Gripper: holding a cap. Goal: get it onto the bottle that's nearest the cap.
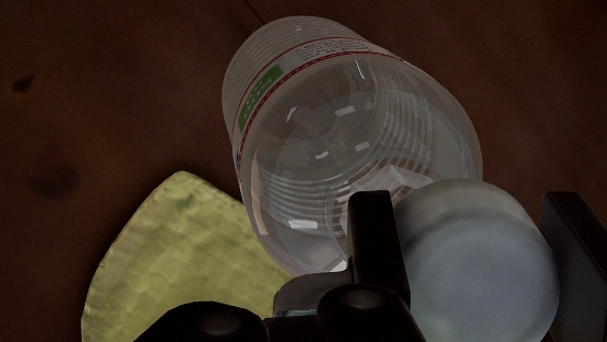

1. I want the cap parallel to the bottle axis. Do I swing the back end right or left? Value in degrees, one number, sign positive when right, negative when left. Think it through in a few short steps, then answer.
Leading end at (456, 257)
10 mm back along its center line: (466, 279)
If it were straight, that would be at (472, 277)
The difference has a component of 5.9 px left
At about 5.72 px/mm, that's 5.9 / 5.72 = 1.0 mm
Its back end leans asin(1.0 / 10) = 6° that way, so its leading end points right
Answer: 6
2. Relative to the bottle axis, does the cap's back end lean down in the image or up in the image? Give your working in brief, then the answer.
Leading end at (456, 257)
10 mm back along its center line: (466, 279)
If it were straight, that would be at (472, 277)
The difference has a component of 2.2 px down in the image
At about 5.63 px/mm, that's 2.2 / 5.63 = 0.4 mm
Its back end leans asin(0.4 / 10) = 2° that way, so its leading end points up in the image
Answer: Down
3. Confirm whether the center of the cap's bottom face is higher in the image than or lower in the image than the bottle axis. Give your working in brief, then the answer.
Leading end at (456, 257), bottle at (405, 233)
Gap along the axis ≈ 36.7 mm
Pushed straight on, it lands at (409, 201)
Its miss has a component of 31.0 px up in the image
Scale that way ≈ 4.45 px/mm
Offset = 31.0 / 4.45 = 7.0 mm
Answer: Higher
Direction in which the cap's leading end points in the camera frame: [-0.05, -0.22, 0.97]
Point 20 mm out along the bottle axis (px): (428, 263)
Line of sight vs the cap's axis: 24°
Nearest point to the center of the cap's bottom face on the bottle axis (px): (451, 294)
